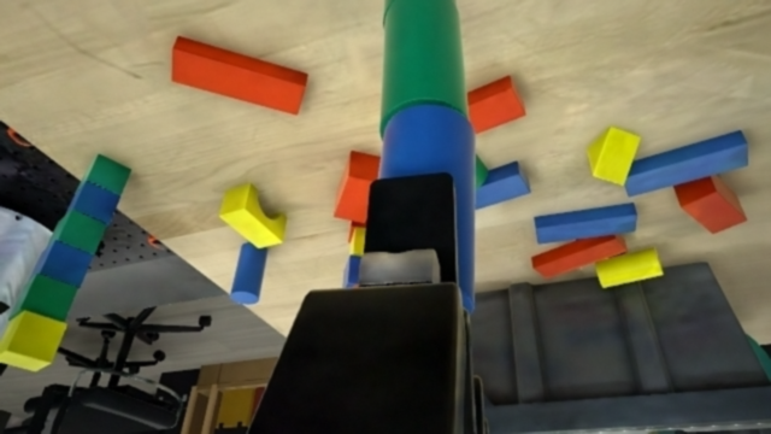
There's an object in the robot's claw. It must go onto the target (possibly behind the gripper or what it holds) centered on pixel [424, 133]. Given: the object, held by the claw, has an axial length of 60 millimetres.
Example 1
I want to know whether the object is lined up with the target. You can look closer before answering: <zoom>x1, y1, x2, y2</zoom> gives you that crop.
<zoom>350, 60, 520, 230</zoom>
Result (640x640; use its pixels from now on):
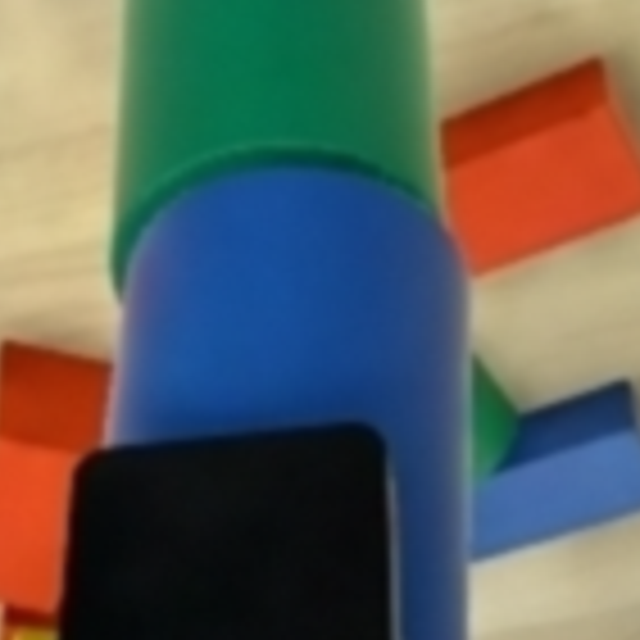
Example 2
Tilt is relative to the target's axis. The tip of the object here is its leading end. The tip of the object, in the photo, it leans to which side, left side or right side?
right
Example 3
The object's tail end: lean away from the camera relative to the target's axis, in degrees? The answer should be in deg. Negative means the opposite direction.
1
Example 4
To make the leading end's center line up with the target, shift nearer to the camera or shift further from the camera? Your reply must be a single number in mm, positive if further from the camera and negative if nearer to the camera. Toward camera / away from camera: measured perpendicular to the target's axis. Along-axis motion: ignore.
1
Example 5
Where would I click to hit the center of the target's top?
(279, 274)
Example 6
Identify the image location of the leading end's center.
(297, 289)
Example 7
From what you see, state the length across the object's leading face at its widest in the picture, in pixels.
344 px
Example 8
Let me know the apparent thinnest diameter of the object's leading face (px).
238 px
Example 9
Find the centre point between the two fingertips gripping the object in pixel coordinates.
(270, 602)
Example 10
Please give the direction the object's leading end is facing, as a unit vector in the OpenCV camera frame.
[0.10, -0.82, 0.56]
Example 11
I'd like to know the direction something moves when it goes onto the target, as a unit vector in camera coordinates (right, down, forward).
[0.03, -0.81, 0.58]
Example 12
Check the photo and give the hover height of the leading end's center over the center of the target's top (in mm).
2 mm
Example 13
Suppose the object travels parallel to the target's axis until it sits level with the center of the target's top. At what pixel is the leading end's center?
(297, 269)
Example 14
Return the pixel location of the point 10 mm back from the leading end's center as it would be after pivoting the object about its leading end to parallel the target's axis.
(299, 377)
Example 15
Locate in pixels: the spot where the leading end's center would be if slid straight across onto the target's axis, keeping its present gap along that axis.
(279, 294)
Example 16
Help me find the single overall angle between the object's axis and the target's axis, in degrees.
4°
